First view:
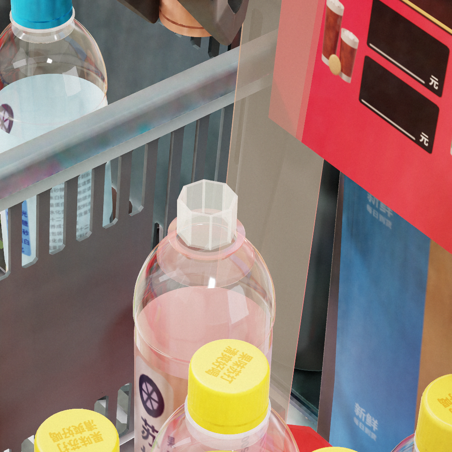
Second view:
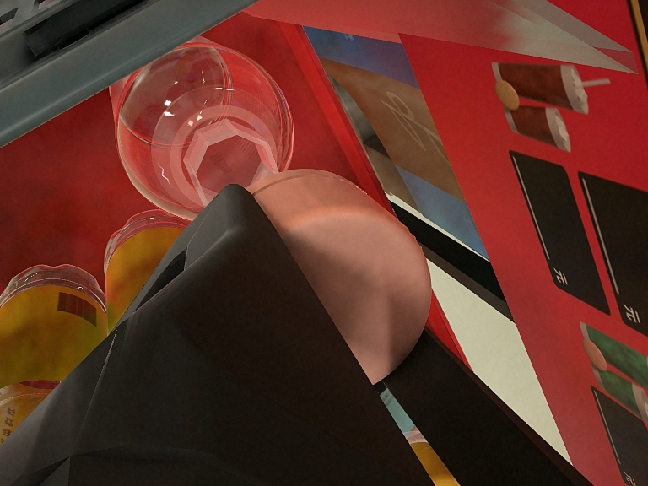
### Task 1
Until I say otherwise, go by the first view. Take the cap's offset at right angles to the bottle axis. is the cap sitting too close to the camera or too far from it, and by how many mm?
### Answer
too far from the camera, 5 mm
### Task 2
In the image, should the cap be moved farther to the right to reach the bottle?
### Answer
Yes
